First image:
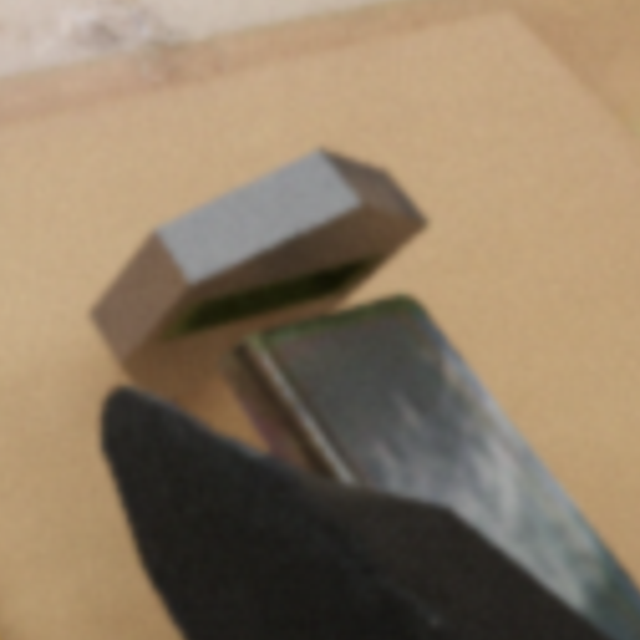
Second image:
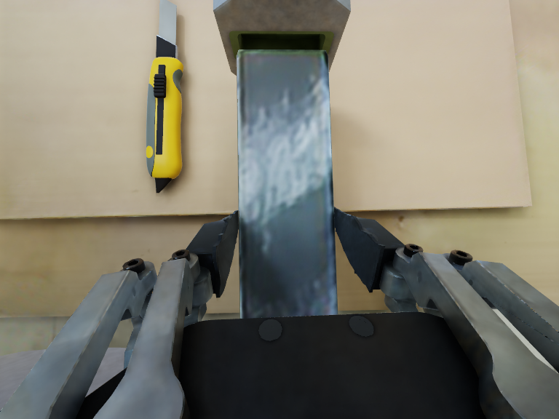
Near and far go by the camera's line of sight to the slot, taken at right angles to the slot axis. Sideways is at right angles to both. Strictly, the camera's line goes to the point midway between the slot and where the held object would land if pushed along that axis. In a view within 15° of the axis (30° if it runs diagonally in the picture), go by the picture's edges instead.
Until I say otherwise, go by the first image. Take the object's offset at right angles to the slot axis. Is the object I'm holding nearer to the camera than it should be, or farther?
It's nearer than it should be.
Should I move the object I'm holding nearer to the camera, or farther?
I should move it farther.
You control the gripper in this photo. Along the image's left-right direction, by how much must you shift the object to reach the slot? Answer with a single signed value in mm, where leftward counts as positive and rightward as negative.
+4.5 mm
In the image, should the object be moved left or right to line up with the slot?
Left
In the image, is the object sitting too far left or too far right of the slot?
Right
